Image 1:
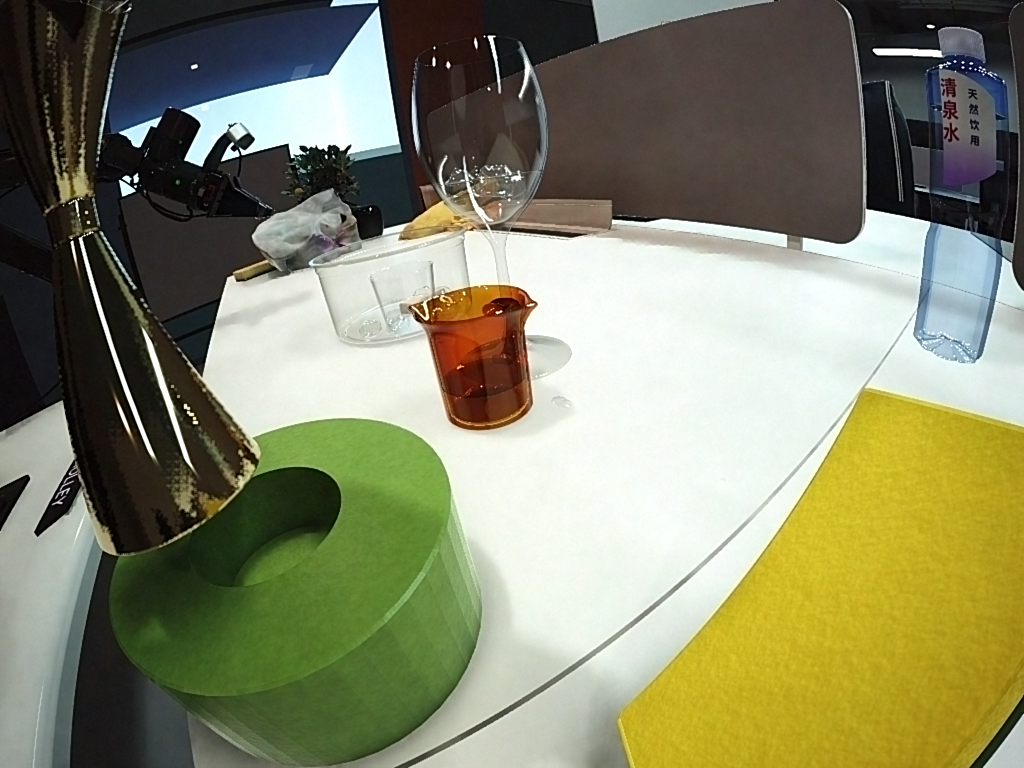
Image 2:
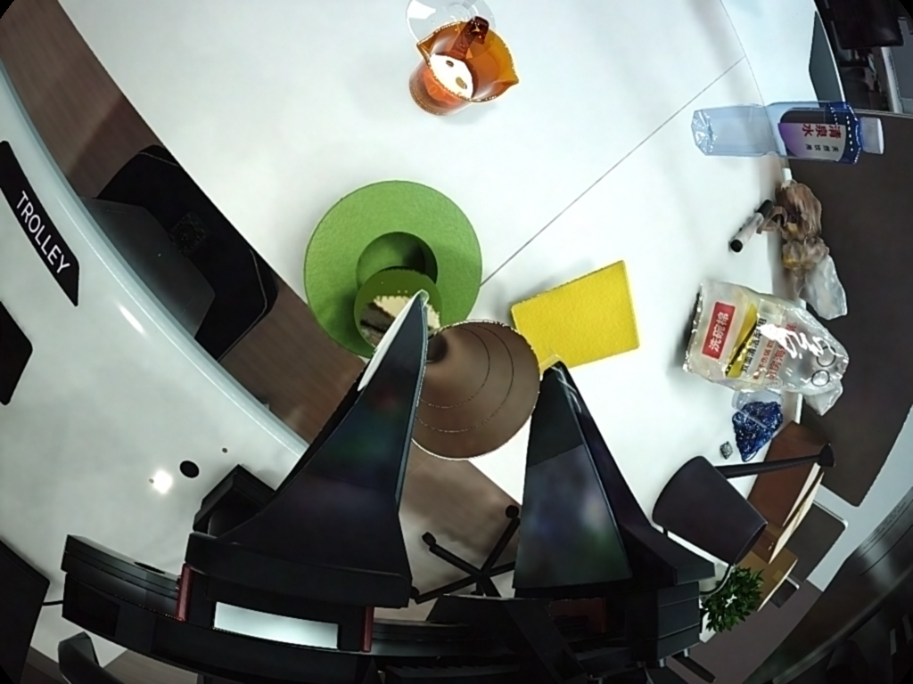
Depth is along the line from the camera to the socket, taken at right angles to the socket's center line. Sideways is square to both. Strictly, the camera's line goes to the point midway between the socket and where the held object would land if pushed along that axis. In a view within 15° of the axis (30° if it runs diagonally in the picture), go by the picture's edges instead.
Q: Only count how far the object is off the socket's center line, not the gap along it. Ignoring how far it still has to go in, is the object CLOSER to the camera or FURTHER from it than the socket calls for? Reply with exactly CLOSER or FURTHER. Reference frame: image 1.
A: CLOSER
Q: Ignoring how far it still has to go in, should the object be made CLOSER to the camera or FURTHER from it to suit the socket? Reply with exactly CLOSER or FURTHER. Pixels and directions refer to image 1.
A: FURTHER
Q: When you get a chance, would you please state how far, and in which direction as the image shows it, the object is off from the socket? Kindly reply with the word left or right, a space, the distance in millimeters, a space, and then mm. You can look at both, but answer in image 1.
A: left 17.6 mm
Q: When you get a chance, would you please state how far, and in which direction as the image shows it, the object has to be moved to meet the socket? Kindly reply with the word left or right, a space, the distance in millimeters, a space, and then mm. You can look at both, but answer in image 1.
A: right 17.6 mm
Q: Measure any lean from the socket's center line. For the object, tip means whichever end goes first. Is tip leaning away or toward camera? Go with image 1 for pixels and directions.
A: toward
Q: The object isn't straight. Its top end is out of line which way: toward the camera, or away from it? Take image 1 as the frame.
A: away
